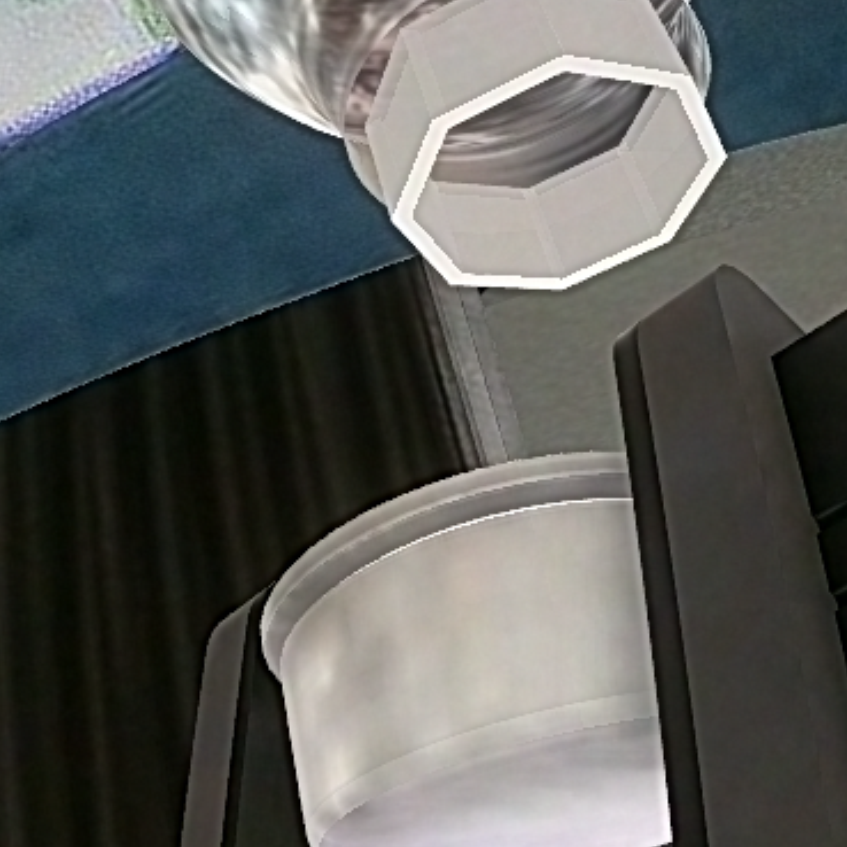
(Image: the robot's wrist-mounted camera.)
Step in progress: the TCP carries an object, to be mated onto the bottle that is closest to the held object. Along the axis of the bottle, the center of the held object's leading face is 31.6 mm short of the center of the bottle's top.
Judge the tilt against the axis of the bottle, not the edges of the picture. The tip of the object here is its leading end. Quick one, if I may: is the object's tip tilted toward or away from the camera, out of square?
Away
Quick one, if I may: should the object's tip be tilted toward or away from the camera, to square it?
Toward
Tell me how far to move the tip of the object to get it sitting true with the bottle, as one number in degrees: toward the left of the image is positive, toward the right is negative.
2°
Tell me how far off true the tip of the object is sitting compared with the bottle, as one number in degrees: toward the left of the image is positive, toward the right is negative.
-2°
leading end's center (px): [523, 596]
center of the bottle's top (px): [563, 185]
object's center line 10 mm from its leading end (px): [559, 752]
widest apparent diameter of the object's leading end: 527 px
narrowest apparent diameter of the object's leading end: 228 px
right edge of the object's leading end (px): [776, 526]
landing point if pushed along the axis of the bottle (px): [410, 213]
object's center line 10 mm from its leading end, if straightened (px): [567, 752]
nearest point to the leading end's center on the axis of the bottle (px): [704, 555]
